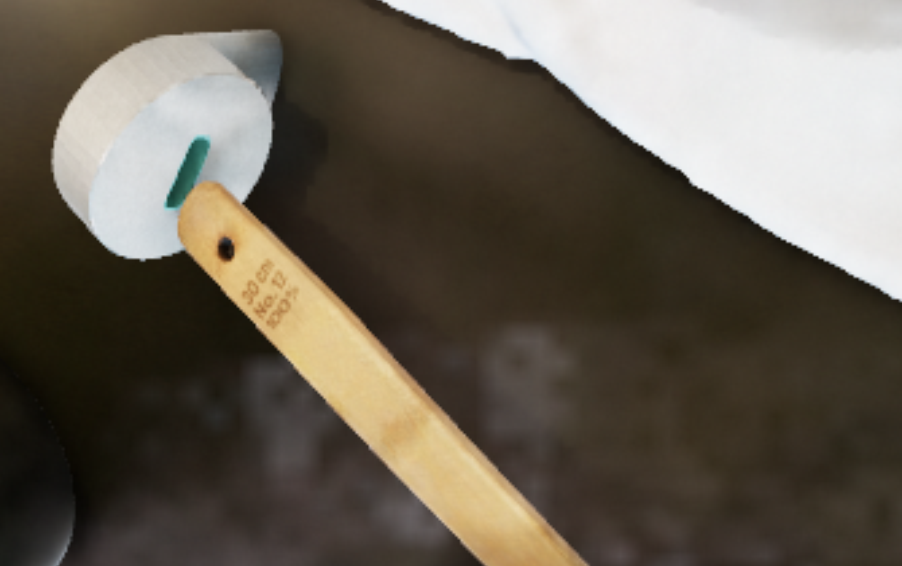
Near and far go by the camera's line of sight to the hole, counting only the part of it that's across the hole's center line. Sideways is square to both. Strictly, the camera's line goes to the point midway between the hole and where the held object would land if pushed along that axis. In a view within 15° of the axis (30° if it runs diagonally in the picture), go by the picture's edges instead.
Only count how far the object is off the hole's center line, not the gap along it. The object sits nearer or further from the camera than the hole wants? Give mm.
Further, 7.9 mm.

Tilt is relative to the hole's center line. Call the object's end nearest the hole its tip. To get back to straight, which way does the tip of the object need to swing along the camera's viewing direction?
Away from the camera

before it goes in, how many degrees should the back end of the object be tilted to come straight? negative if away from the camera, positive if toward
+2°

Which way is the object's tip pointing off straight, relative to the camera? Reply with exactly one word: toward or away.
toward

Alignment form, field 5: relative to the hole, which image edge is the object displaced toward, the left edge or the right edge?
Left edge
